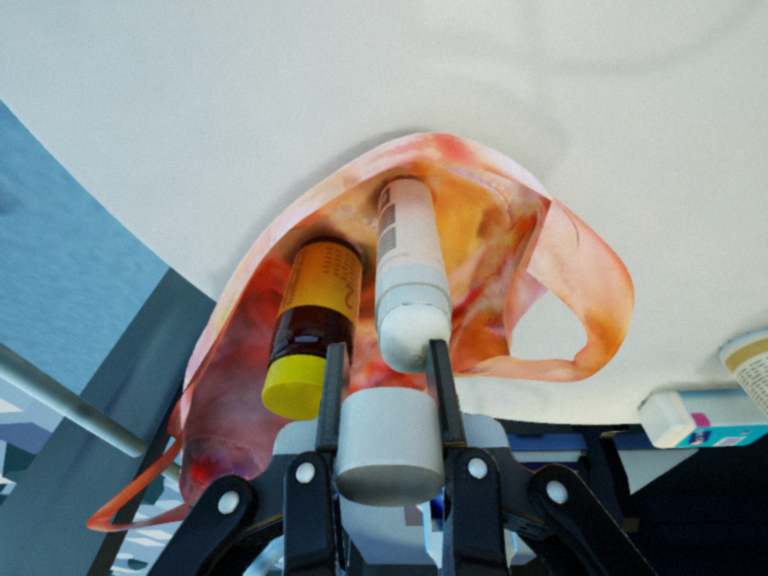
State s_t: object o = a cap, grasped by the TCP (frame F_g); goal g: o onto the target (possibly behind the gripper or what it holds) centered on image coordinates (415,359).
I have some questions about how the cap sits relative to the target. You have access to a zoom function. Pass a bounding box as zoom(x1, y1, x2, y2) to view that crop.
zoom(260, 310, 490, 540)
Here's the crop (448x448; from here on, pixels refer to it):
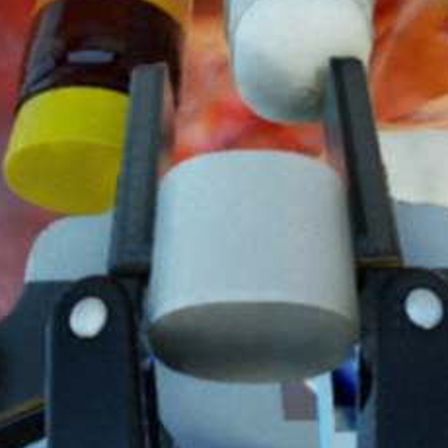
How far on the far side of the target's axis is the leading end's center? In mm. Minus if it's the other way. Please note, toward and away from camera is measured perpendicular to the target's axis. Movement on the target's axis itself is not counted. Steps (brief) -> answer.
Leading end at [251, 212], target at [302, 96]
Gap along the axis ≈ 22.1 mm
Pushed straight on, it lands at [251, 102]
Its miss has a component of 5.4 px away from the camera
Scale that way ≈ 2.92 px/mm
Offset = 5.4 / 2.92 = 1.8 mm
=> 1.8
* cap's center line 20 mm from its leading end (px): [252, 344]
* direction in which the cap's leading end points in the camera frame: [0.00, -0.71, 0.70]
